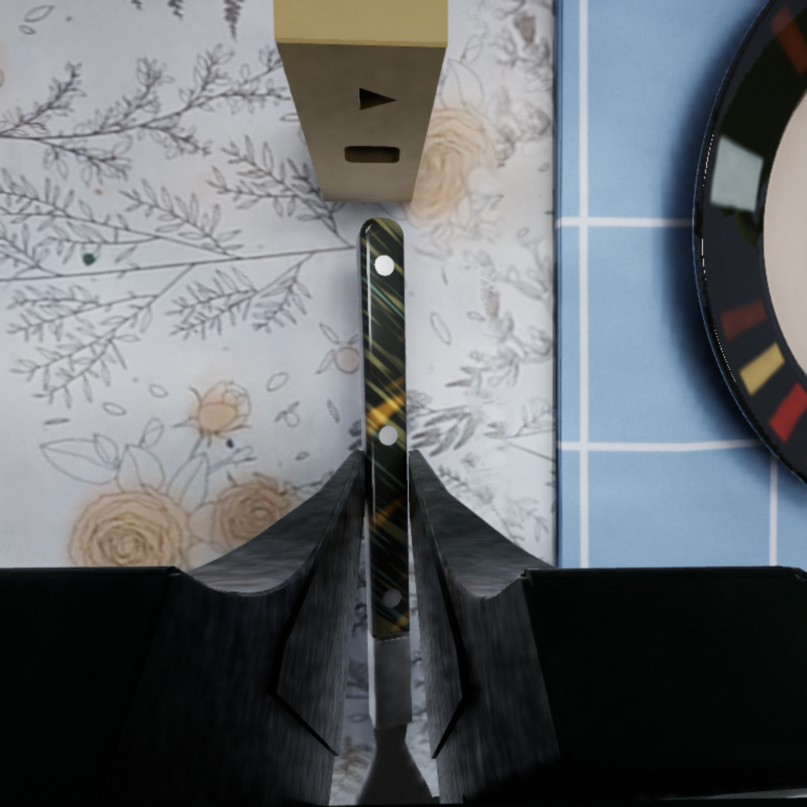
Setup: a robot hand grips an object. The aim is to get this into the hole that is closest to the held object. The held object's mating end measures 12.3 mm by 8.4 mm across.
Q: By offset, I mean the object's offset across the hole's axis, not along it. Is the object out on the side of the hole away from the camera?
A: Yes
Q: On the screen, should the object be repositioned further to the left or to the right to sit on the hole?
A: It should be repositioned further to the left.
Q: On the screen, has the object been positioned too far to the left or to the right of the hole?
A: It has been positioned too far to the right.
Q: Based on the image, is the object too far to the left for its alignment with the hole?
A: No
